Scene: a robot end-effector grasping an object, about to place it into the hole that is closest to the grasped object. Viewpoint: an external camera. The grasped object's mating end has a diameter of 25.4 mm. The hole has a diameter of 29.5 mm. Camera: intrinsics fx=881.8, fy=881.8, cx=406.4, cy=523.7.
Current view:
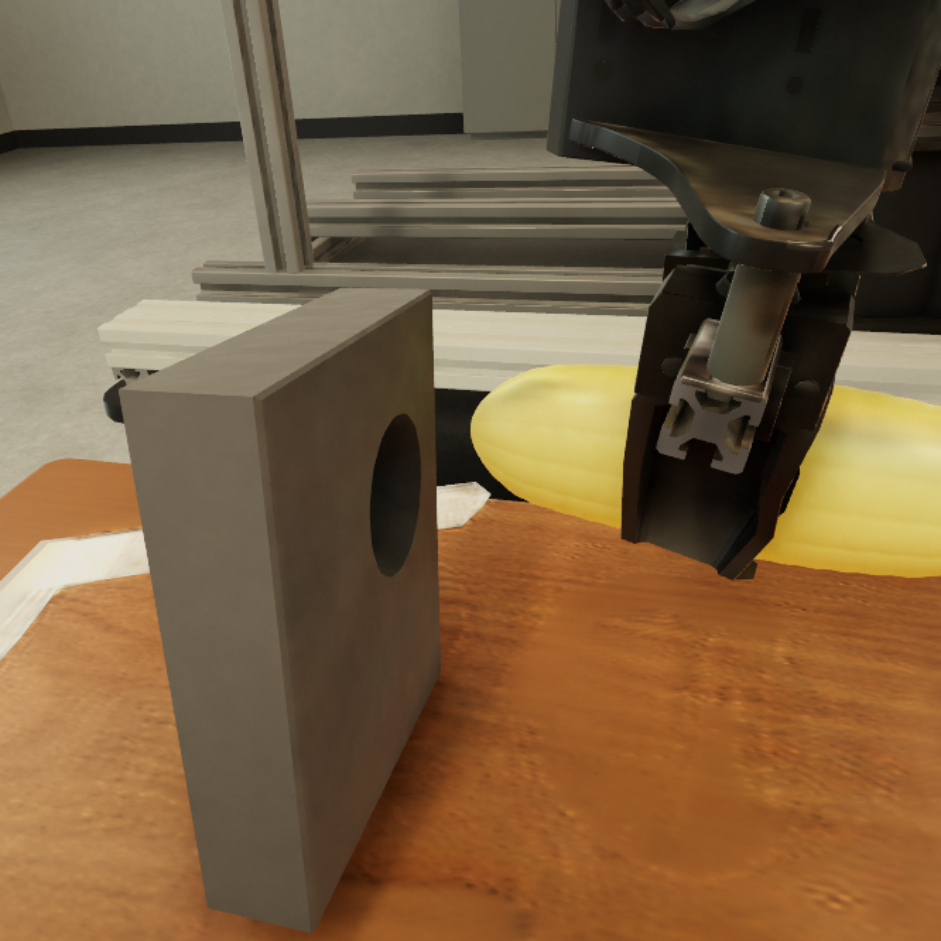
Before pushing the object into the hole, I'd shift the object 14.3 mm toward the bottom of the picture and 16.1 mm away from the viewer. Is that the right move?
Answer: Not yet. That move goes the wrong way. Swing the object's tail end 5° toward the top of the picture and 3° away from the viewer, pivoting on its leading end. Move the object 14.3 mm toward the bottom of the picture and 16.1 mm toward the viewer. Then push it straight in.
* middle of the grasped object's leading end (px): (472, 423)
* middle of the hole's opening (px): (397, 495)
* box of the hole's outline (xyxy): [369, 414, 420, 577]
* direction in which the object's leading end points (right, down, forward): [-0.93, -0.18, 0.33]
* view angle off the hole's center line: 73°
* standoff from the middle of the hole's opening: 9.1 mm
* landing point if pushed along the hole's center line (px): (427, 420)
